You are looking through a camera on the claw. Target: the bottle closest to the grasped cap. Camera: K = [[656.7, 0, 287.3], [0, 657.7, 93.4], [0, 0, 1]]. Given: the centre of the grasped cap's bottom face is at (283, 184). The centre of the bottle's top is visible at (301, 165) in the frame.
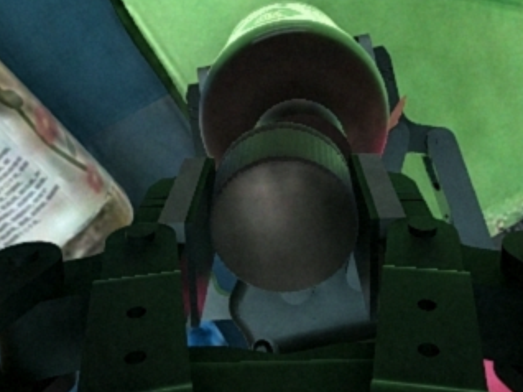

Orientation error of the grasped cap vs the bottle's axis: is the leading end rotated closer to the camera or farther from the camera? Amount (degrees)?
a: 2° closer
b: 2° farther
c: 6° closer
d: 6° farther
c
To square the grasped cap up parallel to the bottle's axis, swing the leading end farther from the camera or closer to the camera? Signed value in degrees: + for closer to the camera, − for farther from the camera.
-6
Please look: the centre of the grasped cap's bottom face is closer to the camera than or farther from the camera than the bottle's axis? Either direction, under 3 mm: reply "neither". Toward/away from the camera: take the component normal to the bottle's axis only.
neither
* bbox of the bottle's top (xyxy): [249, 114, 353, 215]
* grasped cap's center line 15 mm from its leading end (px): (283, 212)
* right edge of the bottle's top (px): (354, 160)
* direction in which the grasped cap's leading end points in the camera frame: [-0.01, -0.28, 0.96]
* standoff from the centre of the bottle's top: 14.2 mm
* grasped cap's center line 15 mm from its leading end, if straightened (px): (284, 206)
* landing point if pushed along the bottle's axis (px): (282, 167)
